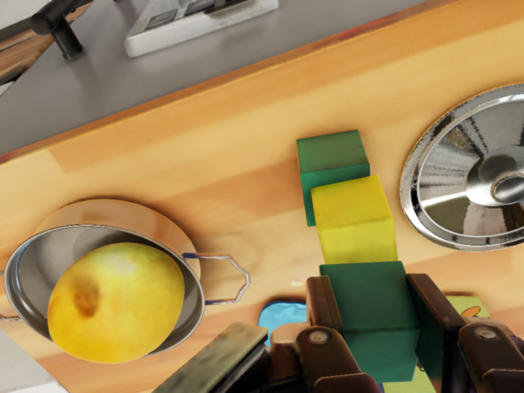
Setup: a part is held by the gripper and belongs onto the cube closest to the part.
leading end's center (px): [357, 290]
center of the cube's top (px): [360, 254]
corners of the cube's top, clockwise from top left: [317, 231], [394, 217], [400, 275], [330, 287]
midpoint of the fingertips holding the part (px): [366, 297]
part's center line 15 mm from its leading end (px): [365, 323]
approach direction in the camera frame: [-0.01, -0.60, 0.80]
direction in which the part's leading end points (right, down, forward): [-0.02, -0.60, 0.80]
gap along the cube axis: 16.2 mm
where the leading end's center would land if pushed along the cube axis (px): [350, 259]
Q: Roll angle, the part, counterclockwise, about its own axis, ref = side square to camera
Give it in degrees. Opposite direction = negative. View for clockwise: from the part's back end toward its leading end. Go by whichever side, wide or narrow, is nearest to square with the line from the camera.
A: -13
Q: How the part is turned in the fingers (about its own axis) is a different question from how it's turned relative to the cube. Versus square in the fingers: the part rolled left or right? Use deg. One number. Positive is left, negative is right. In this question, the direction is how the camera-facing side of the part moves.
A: 1
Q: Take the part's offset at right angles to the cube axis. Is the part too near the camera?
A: No
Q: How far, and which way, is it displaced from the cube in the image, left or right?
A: 4.1 mm left
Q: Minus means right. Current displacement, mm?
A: 4.1 mm
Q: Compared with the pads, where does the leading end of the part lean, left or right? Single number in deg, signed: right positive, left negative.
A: -1
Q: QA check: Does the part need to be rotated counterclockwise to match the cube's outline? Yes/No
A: Yes
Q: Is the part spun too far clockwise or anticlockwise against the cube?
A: clockwise
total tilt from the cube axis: 1°
